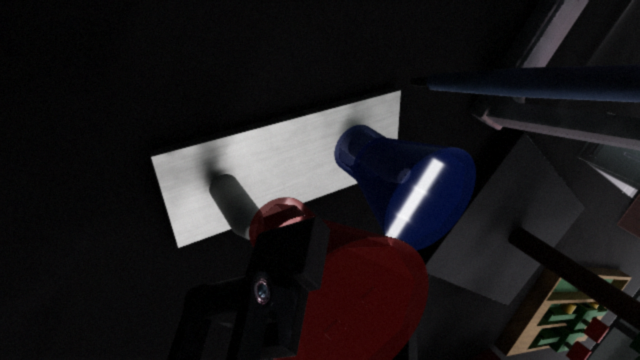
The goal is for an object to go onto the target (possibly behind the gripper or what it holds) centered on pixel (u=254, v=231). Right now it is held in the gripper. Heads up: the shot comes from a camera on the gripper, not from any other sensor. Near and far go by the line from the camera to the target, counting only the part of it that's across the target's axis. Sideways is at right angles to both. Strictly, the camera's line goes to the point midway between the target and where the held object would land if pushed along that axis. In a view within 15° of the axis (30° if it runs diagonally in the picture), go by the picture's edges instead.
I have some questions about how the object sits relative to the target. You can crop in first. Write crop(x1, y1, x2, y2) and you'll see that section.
crop(220, 180, 340, 300)
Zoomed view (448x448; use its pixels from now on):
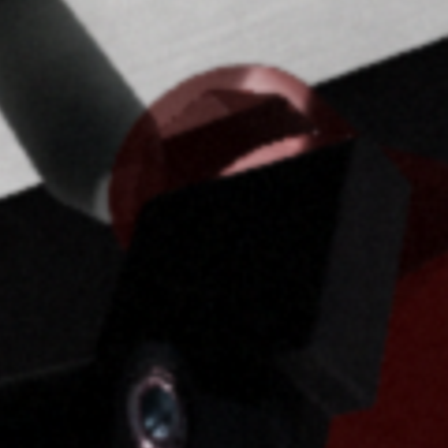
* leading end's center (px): [226, 176]
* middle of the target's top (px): [129, 193]
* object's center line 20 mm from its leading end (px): [300, 265]
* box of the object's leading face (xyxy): [107, 62, 338, 286]
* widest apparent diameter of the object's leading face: 249 px
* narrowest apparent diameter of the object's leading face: 203 px
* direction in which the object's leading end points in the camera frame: [-0.44, -0.34, 0.83]
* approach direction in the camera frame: [-0.49, -0.45, 0.74]
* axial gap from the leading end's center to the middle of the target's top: 2.5 mm
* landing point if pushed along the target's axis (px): [216, 164]
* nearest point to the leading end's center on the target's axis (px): [138, 206]
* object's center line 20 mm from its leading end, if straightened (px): [312, 285]

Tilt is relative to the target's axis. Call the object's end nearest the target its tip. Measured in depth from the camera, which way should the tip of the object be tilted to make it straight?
Toward the camera

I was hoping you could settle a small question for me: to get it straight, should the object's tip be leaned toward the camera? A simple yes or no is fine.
Yes

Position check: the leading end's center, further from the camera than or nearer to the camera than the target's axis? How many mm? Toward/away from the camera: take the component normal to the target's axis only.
4.3 mm further

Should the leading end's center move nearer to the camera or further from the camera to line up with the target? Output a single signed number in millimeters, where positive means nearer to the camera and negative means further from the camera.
4.3
